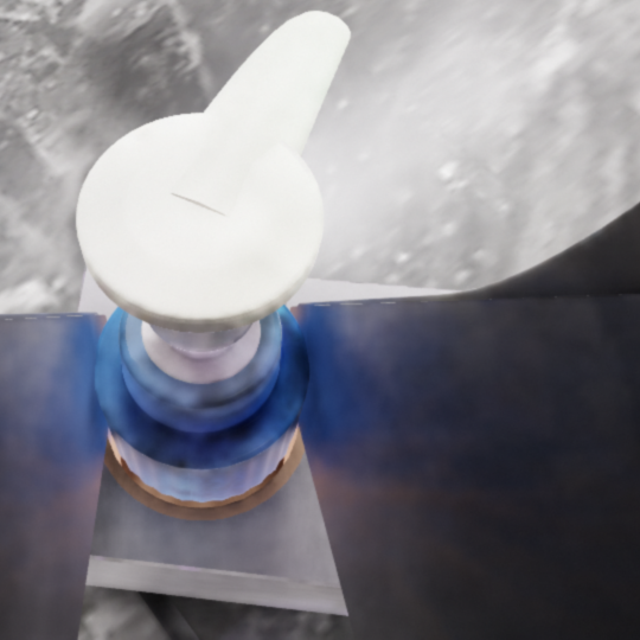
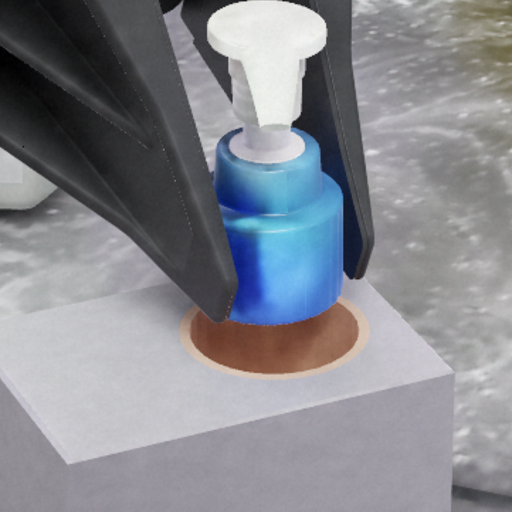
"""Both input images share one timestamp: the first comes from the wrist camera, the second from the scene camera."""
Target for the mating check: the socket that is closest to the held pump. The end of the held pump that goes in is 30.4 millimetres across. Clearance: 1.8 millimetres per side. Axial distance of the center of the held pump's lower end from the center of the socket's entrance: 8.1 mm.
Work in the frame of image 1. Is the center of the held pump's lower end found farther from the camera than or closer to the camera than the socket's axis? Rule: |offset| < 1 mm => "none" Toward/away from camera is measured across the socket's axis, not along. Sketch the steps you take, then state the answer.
Image 1: bottom at [202, 409], socket at [202, 409]
Image 2: bottom at [266, 288], socket at [274, 330]
Let g be the gap along the axis, d the offset away from image 1's camera, and s the offset to the right in image 1
s ≈ 0.1 mm
In image 1 it looks -0.1 mm out along the axis: 0.33 g + 0.95 d = -0.1
In image 2 it looks 8.2 mm out along the axis: 0.86 g - 0.44 d - 0.25 s = 8.2
Solving: g = 8.1 mm, d = -2.9 mm
Answer: Closer
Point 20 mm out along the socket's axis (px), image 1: [202, 365]
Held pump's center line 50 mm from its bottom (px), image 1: [200, 246]
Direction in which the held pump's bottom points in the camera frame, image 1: [0.03, 0.47, 0.88]
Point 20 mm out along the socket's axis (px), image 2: [274, 242]
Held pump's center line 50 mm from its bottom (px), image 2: [268, 62]
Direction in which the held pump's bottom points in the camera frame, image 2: [-0.04, 0.86, 0.51]
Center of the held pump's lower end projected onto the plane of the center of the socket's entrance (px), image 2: [266, 324]
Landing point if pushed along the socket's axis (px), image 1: [202, 425]
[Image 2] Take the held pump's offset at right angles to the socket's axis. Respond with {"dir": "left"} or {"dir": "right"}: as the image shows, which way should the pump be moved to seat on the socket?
{"dir": "right"}
